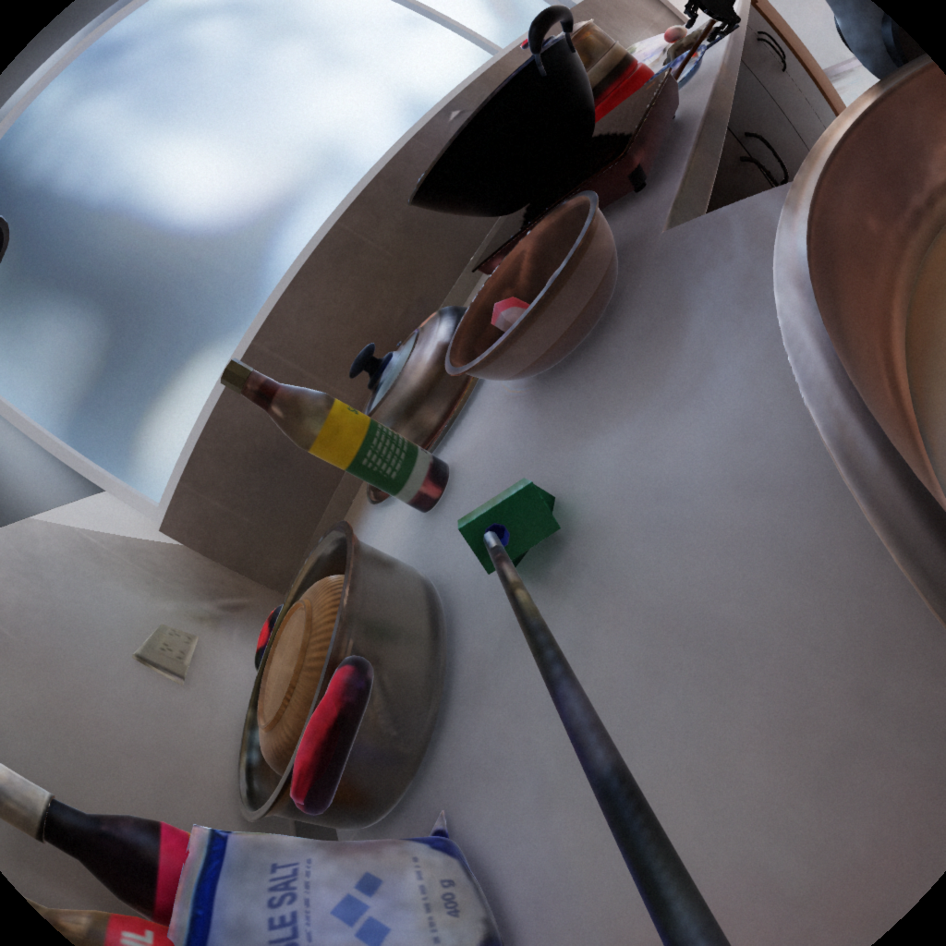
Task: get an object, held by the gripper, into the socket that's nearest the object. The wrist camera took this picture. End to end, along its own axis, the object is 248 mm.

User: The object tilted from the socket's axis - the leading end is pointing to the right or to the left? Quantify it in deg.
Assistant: Left, 2°

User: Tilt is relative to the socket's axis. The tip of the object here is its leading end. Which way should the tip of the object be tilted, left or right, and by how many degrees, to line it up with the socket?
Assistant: Right, 2 degrees

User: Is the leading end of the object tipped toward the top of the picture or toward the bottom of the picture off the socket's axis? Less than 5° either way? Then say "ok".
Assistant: ok

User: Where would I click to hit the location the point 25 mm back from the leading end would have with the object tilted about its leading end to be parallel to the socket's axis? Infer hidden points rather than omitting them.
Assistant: [495, 550]

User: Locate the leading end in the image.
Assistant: [490, 538]

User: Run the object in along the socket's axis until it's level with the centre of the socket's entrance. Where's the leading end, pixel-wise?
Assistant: [489, 536]

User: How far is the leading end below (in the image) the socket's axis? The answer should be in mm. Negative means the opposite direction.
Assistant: 0

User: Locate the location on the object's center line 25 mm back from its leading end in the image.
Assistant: [496, 551]

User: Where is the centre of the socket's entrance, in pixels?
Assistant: [496, 536]

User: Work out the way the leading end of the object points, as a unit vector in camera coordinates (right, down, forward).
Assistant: [-0.07, -0.08, 0.99]

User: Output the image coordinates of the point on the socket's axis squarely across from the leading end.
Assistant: [498, 539]

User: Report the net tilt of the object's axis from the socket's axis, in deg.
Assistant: 2°
